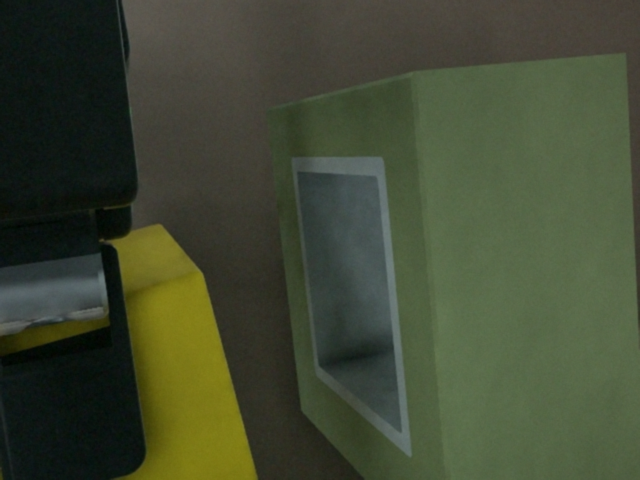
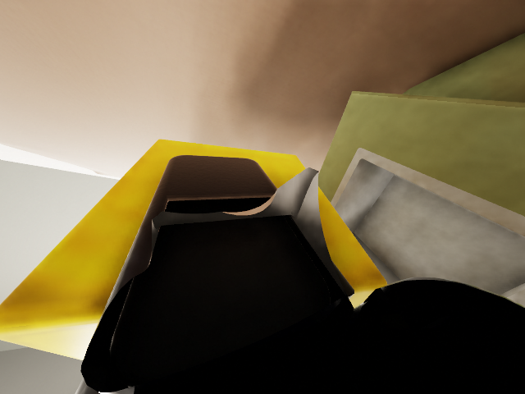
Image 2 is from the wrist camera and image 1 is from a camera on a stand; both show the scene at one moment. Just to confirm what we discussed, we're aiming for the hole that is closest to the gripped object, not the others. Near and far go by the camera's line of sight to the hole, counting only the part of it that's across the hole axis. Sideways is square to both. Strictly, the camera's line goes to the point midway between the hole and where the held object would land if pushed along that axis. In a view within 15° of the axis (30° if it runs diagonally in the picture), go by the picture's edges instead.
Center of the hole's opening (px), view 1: (343, 287)
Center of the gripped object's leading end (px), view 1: (209, 352)
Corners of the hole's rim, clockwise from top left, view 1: (296, 171), (377, 176), (402, 435), (318, 365)
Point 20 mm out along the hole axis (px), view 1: (256, 302)
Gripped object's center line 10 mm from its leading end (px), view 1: (161, 369)
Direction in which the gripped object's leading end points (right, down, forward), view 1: [0.92, -0.28, 0.28]
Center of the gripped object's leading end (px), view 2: (296, 243)
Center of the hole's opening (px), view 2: (378, 243)
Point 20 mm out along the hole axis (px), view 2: (339, 251)
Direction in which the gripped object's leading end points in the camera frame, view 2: [0.97, 0.05, 0.24]
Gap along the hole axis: 3.18 cm
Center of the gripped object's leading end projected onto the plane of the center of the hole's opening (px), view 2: (358, 233)
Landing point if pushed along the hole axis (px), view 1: (351, 324)
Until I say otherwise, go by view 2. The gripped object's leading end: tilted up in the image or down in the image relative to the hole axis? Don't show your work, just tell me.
Down
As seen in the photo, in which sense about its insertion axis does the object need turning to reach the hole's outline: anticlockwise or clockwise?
anticlockwise
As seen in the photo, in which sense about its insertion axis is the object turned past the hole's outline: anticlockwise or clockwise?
clockwise
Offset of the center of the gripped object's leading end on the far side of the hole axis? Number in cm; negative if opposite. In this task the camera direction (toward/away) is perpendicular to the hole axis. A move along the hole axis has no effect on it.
0.68
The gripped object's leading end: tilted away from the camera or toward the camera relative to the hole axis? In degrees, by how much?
4° toward
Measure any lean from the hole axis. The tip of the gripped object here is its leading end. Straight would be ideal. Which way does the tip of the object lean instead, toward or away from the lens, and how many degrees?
Toward the lens, 4°
